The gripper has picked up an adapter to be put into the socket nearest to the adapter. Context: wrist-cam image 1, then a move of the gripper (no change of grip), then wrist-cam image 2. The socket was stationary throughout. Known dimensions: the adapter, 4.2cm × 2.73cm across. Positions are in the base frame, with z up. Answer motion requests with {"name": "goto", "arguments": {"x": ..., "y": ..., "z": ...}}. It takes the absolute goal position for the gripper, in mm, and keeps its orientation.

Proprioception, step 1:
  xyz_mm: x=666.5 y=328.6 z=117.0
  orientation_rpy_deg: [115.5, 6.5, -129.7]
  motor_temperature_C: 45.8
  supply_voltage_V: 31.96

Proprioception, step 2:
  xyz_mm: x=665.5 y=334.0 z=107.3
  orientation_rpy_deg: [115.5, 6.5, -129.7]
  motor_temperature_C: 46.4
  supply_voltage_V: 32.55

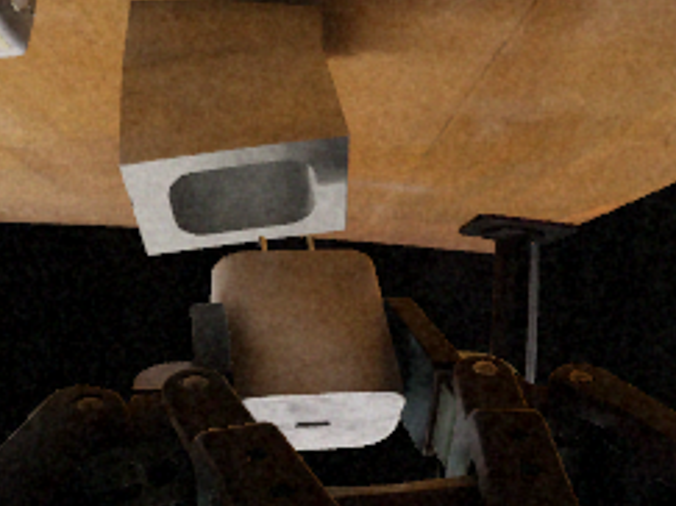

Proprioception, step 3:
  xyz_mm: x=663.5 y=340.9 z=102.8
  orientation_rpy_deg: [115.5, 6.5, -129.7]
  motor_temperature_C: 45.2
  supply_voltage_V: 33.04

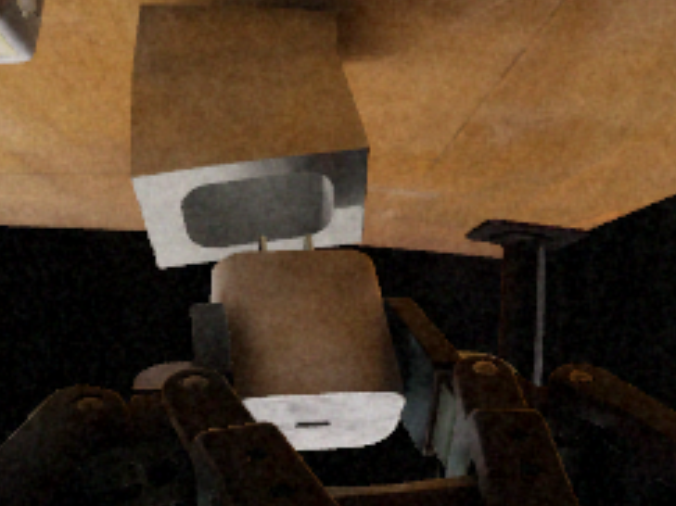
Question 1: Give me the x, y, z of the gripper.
x=663.5 y=340.9 z=102.8
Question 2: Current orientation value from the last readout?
[115.5, 6.5, -129.7]
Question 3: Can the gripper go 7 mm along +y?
{"name": "goto", "arguments": {"x": 663.5, "y": 347.9, "z": 102.8}}
